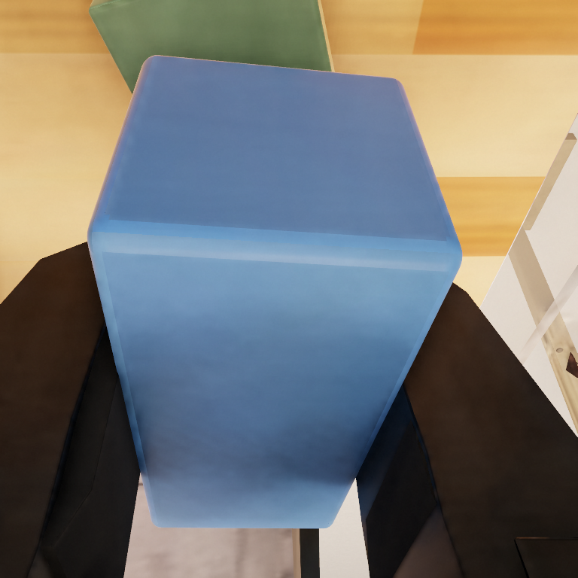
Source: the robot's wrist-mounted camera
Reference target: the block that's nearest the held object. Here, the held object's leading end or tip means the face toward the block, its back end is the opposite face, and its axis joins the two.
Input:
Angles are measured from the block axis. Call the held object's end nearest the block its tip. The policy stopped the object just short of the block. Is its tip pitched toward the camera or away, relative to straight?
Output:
Its tip is pitched away from the camera.
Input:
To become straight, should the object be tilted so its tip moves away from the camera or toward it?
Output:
It should be tilted so its tip moves toward the camera.
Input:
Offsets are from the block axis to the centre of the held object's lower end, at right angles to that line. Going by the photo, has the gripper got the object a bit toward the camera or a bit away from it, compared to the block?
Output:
A bit away from the camera, 3.3 mm.
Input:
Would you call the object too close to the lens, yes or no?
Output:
No
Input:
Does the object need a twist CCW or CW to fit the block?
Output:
It needs a 21° twist CCW.
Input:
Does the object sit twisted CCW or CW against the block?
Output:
It sits twisted 21° CW.
